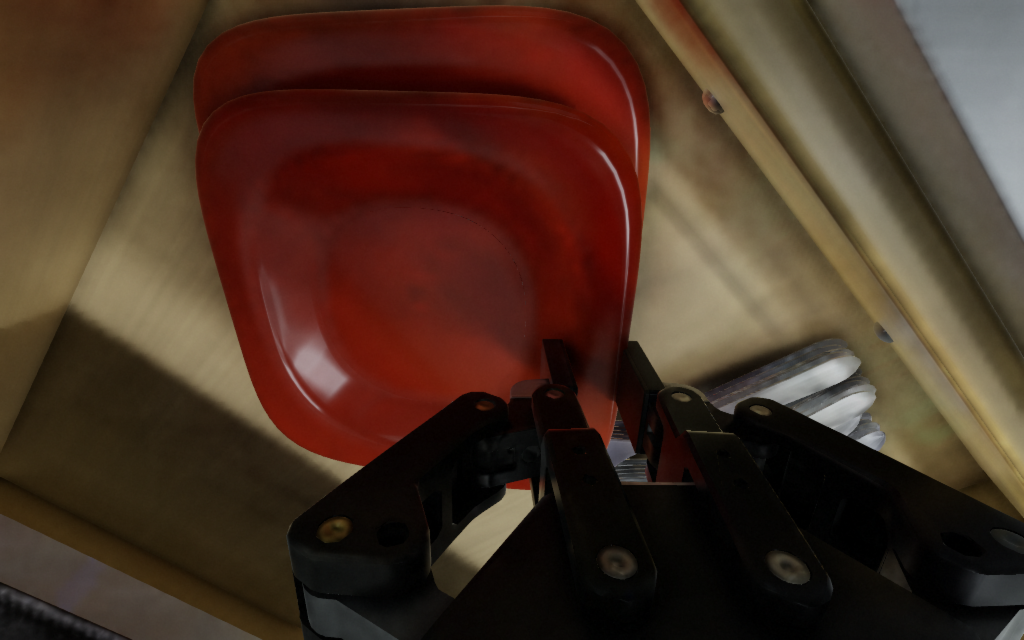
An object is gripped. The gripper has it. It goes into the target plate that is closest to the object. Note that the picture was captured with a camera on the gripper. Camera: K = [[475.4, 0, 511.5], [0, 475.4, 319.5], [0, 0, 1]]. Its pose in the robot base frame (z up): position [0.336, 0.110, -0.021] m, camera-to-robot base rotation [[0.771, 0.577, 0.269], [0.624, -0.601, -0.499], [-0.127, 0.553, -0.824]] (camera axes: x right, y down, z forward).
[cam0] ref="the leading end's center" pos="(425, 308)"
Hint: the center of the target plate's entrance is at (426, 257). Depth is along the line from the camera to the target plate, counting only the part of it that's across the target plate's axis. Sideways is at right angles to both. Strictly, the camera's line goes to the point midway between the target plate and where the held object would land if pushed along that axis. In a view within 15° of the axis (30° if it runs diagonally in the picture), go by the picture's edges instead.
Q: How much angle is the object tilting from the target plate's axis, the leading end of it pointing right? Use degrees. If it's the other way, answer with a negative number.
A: +6

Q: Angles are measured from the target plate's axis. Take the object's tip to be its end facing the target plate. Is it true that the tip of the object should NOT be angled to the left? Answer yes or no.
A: no

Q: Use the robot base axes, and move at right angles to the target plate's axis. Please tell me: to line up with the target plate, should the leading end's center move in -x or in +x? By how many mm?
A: -x, 11 mm

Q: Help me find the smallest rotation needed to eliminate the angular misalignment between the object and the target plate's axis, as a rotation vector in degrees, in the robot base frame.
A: [2, 6, 0]

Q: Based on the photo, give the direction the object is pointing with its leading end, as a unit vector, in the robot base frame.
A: [0.11, -0.04, -0.99]

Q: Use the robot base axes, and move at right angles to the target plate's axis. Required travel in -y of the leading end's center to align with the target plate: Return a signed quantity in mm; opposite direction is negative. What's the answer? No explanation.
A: -12
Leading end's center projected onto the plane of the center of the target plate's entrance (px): (432, 295)

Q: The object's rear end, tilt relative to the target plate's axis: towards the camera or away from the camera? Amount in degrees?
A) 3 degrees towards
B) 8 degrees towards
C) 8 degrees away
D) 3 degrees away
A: A

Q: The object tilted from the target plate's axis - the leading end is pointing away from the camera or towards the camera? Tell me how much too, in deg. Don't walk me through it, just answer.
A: Away, 3 degrees

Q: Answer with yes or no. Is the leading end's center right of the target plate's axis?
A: Yes

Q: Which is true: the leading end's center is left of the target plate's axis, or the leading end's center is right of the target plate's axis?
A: Right
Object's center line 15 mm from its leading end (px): (411, 326)

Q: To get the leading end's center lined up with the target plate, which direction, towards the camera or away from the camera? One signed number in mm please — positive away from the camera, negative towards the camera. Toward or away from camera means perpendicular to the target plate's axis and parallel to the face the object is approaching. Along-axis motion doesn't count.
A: -14

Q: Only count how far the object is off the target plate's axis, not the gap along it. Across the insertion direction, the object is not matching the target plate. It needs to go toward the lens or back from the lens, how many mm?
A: Toward the lens, 14 mm.
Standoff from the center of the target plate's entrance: 10 mm

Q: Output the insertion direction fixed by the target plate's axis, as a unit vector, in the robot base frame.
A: [0.00, 0.00, -1.00]
